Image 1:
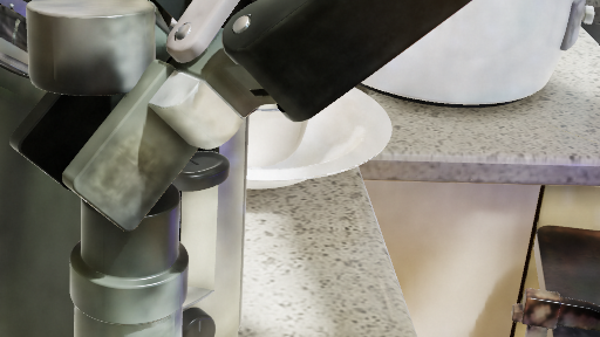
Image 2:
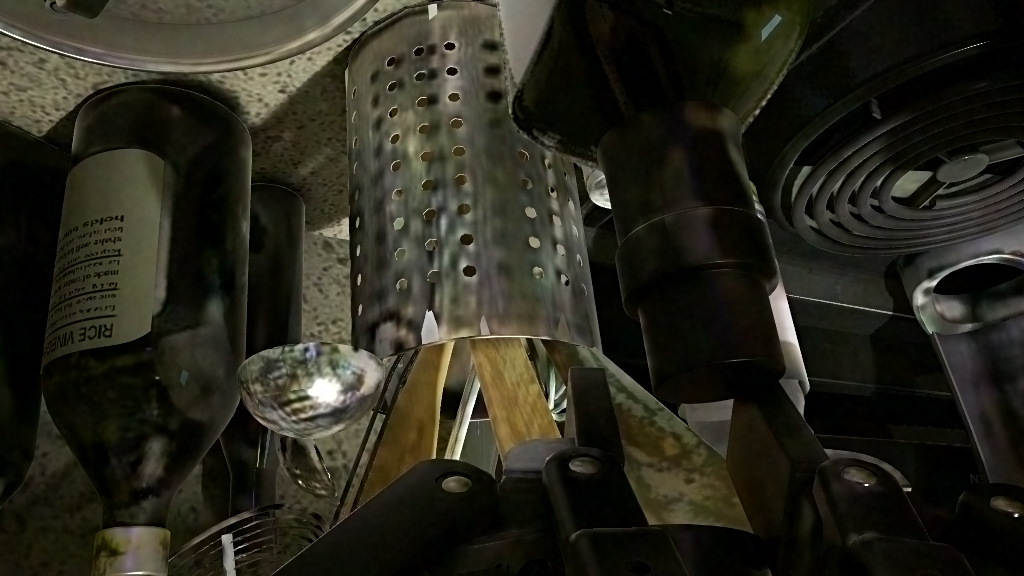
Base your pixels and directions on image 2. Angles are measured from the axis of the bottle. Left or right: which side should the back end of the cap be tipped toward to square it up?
Right
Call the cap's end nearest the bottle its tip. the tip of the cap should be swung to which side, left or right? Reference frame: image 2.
left
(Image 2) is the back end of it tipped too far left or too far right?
left
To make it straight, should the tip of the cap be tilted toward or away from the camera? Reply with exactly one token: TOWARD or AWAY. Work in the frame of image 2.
TOWARD
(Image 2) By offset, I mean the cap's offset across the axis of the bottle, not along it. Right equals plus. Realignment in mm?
12.4 mm
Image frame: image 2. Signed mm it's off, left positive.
12.4 mm
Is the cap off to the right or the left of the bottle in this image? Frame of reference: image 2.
The left
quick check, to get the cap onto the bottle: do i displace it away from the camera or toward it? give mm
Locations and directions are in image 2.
toward the camera, 2.0 mm
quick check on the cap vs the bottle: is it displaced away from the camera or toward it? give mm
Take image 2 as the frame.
away from the camera, 2.0 mm
